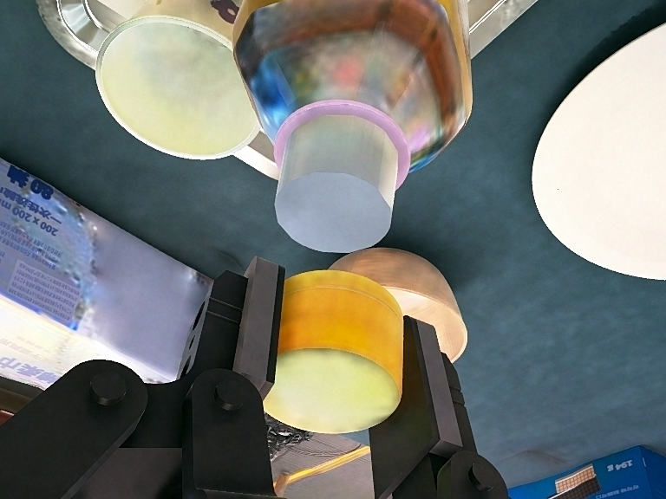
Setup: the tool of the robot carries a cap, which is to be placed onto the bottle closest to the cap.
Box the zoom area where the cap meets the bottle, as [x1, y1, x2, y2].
[180, 120, 520, 460]
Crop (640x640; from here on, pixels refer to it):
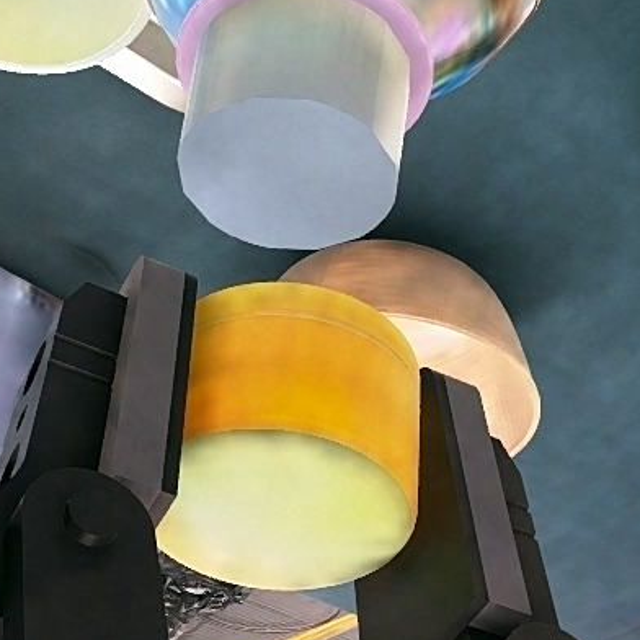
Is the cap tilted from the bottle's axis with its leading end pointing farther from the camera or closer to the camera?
farther
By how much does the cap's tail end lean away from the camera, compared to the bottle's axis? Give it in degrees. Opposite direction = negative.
-6.5
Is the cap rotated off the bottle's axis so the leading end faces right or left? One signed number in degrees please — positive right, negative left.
-1.4
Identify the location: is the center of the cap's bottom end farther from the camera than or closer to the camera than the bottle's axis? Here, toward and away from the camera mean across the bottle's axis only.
farther
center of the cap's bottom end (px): (286, 373)
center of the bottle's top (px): (286, 178)
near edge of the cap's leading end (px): (300, 281)
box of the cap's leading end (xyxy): [156, 279, 419, 454]
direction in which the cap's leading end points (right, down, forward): [0.07, -0.69, 0.72]
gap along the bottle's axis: 0.0180 m
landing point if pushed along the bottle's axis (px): (301, 259)
